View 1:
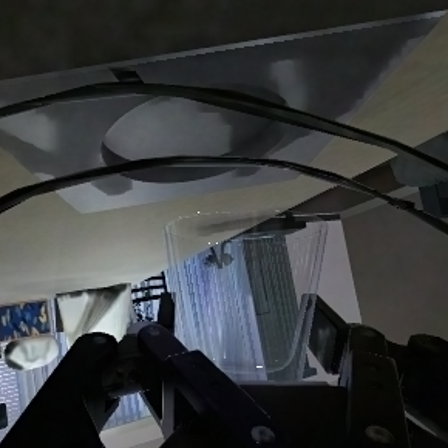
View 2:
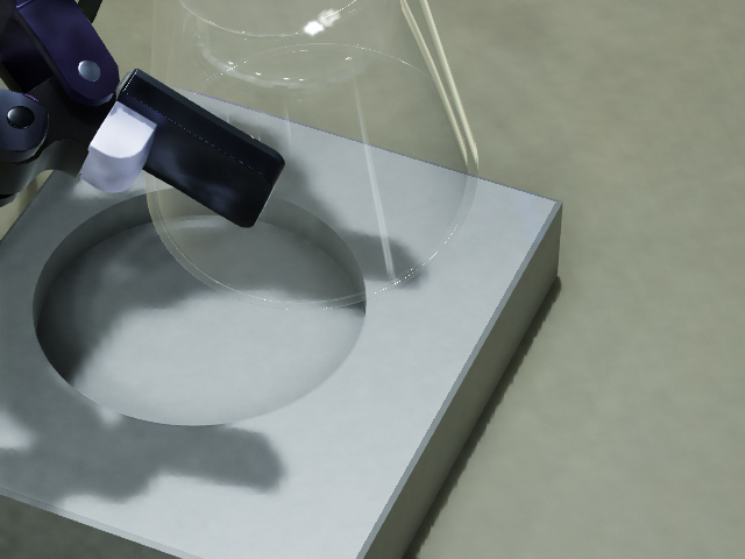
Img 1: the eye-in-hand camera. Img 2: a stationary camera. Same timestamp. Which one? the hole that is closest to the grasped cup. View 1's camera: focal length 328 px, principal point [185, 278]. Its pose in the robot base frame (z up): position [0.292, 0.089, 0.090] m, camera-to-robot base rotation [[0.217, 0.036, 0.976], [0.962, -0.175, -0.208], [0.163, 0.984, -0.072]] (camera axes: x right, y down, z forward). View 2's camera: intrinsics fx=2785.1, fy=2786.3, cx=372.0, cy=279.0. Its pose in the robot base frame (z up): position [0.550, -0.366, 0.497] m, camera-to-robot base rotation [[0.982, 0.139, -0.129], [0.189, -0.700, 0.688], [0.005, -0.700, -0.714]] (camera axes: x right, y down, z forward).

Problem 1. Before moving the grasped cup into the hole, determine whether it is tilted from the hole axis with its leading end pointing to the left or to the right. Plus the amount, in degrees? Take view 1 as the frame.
11° right
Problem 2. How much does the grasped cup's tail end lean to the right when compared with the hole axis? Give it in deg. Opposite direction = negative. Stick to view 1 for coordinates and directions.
-11
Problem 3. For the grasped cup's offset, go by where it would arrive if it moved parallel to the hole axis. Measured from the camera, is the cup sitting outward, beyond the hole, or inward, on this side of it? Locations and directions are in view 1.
Outward
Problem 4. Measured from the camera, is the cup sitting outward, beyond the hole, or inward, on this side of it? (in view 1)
Outward
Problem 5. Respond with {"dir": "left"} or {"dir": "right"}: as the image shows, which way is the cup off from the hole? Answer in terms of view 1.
{"dir": "right"}
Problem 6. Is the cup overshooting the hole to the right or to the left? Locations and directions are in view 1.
right
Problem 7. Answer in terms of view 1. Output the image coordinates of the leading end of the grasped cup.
[241, 230]
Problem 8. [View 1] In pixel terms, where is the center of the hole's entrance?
[195, 146]
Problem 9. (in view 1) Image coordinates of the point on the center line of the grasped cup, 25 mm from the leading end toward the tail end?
[241, 282]
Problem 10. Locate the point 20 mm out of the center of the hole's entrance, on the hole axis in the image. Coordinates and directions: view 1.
[203, 192]
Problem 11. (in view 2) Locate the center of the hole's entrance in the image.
[199, 300]
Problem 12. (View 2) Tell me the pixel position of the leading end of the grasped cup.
[312, 173]
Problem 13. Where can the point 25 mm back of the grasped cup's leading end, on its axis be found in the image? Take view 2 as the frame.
[302, 105]
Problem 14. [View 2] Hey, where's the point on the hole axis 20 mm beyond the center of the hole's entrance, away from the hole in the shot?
[196, 240]
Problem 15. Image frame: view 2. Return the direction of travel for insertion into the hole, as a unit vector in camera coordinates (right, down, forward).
[-0.01, 0.70, 0.71]
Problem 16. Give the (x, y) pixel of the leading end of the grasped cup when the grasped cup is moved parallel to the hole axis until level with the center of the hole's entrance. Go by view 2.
[313, 278]
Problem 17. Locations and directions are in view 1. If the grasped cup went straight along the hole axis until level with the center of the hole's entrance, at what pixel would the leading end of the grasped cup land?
[229, 161]
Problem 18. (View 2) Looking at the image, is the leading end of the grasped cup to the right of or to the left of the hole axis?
right
